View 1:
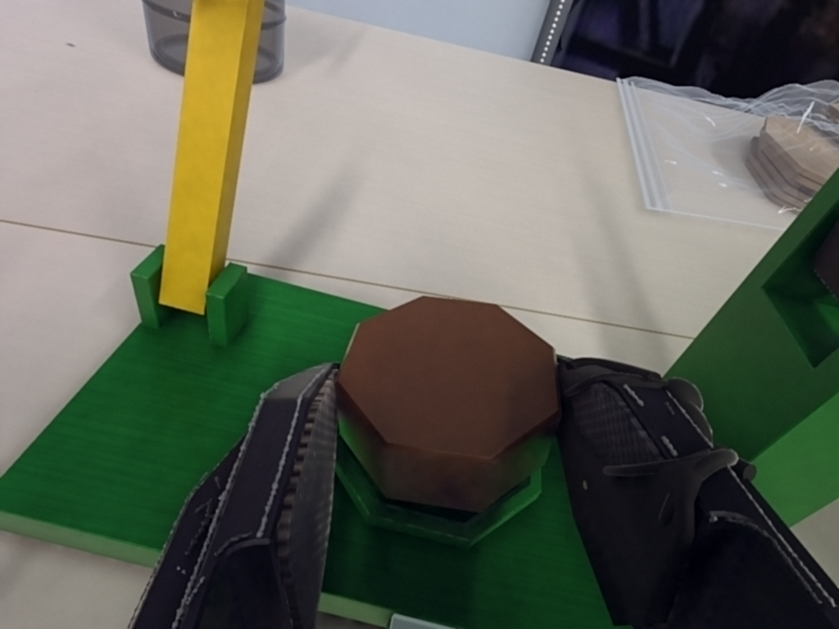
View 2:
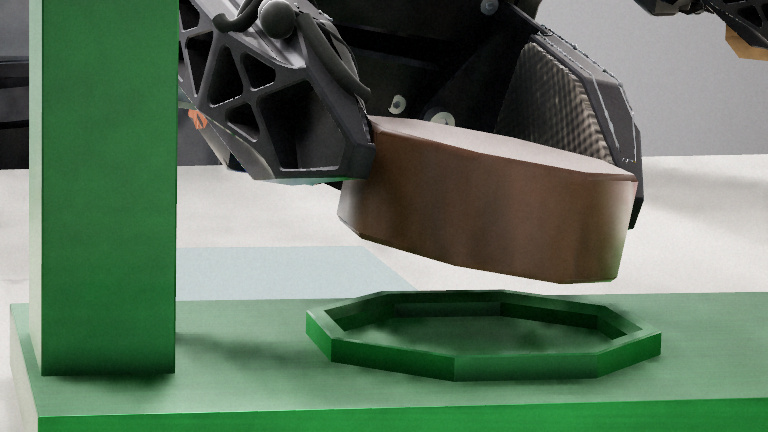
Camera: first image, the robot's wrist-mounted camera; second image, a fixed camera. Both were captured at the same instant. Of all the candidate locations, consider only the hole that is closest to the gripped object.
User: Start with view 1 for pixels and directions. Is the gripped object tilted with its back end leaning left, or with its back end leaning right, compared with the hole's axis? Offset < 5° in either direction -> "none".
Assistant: Left
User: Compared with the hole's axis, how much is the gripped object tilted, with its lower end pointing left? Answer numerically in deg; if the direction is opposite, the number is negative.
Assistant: -10
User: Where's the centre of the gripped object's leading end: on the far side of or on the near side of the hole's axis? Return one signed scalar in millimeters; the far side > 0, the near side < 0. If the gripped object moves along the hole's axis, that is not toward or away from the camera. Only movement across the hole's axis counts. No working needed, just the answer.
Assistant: -5.5
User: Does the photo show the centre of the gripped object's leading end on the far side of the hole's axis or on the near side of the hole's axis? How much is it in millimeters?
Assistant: Near side, 5.5 mm
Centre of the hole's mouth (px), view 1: (437, 423)
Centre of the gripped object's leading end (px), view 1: (444, 417)
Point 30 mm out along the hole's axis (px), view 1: (469, 342)
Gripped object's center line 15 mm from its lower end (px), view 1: (449, 372)
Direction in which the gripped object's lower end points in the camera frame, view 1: [-0.03, 0.77, 0.64]
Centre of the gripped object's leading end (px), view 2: (474, 251)
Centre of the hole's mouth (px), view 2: (481, 319)
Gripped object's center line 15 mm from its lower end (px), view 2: (493, 162)
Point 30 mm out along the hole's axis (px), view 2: (487, 136)
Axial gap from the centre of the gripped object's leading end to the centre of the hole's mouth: 10.4 mm
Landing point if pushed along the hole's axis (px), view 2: (472, 313)
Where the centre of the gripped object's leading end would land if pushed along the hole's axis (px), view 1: (434, 442)
